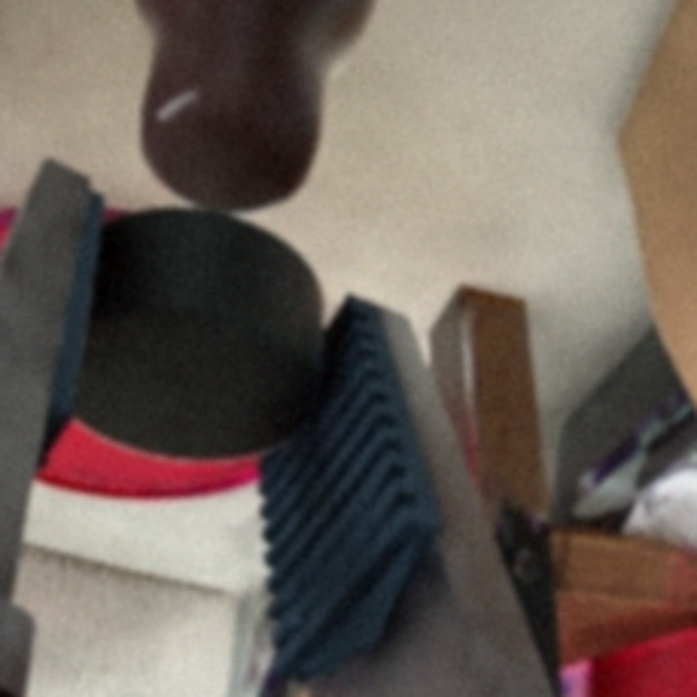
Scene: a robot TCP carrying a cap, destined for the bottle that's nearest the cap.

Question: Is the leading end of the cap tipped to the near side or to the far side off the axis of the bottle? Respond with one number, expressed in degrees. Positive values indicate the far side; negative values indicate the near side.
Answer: -1.6
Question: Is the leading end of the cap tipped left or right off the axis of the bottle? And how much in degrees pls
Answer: 0.0°
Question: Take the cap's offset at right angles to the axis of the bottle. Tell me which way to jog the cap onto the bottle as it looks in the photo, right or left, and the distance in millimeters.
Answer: Right, 1.1 millimeters
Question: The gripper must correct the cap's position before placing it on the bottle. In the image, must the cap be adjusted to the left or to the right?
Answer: To the right
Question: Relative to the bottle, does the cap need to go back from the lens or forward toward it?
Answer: Back from the lens, 3.9 mm.
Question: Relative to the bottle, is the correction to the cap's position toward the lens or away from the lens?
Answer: Away from the lens
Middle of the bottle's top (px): (224, 165)
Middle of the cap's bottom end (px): (194, 294)
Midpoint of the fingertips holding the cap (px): (189, 322)
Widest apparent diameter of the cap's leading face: 261 px
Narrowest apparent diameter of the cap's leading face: 163 px
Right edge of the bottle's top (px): (298, 177)
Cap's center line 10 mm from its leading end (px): (182, 359)
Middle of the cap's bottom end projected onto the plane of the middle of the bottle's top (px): (220, 143)
